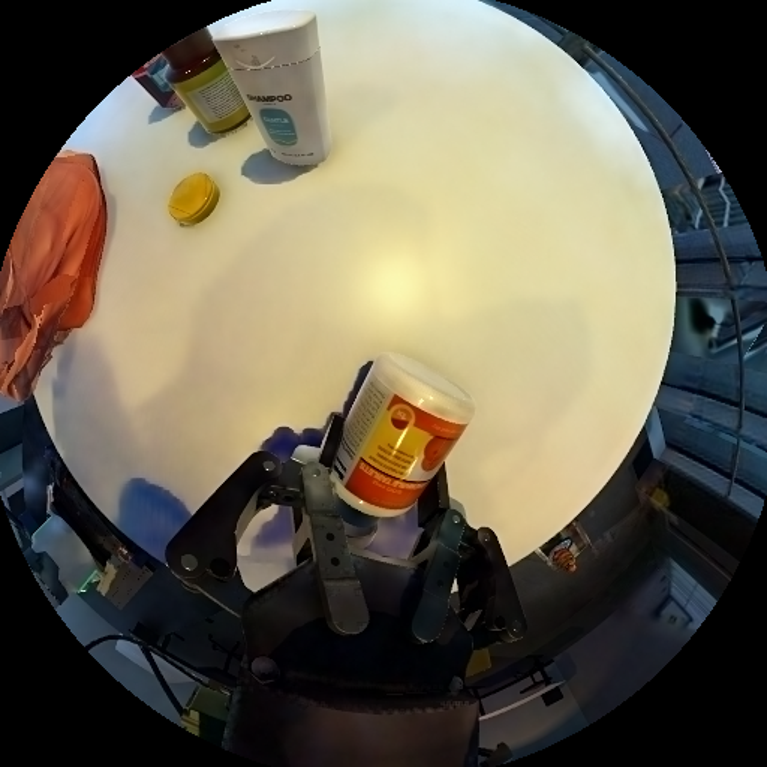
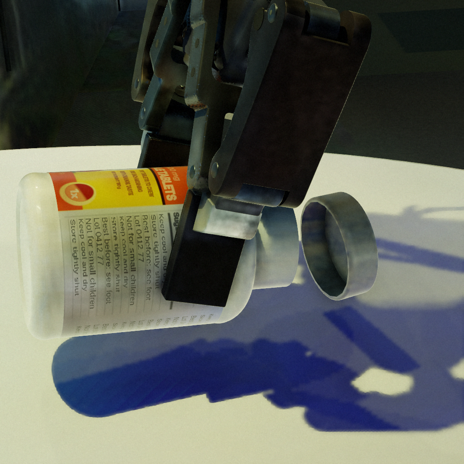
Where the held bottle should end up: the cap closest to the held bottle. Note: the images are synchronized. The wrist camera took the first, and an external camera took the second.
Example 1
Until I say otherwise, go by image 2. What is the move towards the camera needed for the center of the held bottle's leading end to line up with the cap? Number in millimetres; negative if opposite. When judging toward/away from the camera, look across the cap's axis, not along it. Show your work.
Image 2: leading end at (281, 239), cap at (323, 249)
Image 1: leading end at (355, 505), cap at (350, 518)
Let g be the gap along the axis, d the offset away from image 2's camera, and s the offset downward in image 2
s ≈ -7.5 mm
In image 2 it looks 13.8 mm out along the axis: 0.91 g + 0.42 d = 13.8
In image 1 it looks 0.0 mm across the axis (right is positive): 0.77 d - 0.63 s = 0.0
Solving: g = 18.0 mm, d = -6.1 mm
Final answer: -6.1

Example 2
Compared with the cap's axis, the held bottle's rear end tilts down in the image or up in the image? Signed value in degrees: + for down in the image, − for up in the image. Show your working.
Leading end at (281, 239)
50 mm back along its center line: (147, 248)
If it were straight, that would be at (152, 270)
The difference has a component of 23.2 px up in the image
At about 2.87 px/mm, that's 23.2 / 2.87 = 8.1 mm
Its rear end leans asin(8.1 / 50) = 9° that way, so its leading end points down in the image
Final answer: -9

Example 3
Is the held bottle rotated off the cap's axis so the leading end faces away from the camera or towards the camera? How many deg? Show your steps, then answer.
Leading end at (281, 239)
50 mm back along its center line: (147, 248)
If it were straight, that would be at (152, 270)
The difference has a component of 1.4 px away from the camera
At about 0.73 px/mm, that's 1.4 / 0.73 = 1.9 mm
Its rear end leans asin(1.9 / 50) = 2° that way, so its leading end points towards the camera
Final answer: 2 deg towards

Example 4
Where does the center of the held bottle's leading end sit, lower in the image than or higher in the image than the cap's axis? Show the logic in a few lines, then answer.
Leading end at (281, 239), cap at (323, 249)
Gap along the axis ≈ 18.1 mm
Pushed straight in, it lands at (325, 228)
Its miss has a component of 20.0 px up in the image
Scale that way ≈ 2.68 px/mm
Offset = 20.0 / 2.68 = 7.5 mm
Final answer: Higher
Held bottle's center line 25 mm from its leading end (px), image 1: (372, 477)
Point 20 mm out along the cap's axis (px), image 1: (359, 495)
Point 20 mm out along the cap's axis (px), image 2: (275, 261)
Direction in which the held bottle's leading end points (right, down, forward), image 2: [0.95, -0.06, 0.29]
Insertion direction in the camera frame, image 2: [0.92, -0.22, 0.34]
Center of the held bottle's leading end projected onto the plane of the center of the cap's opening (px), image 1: (347, 526)
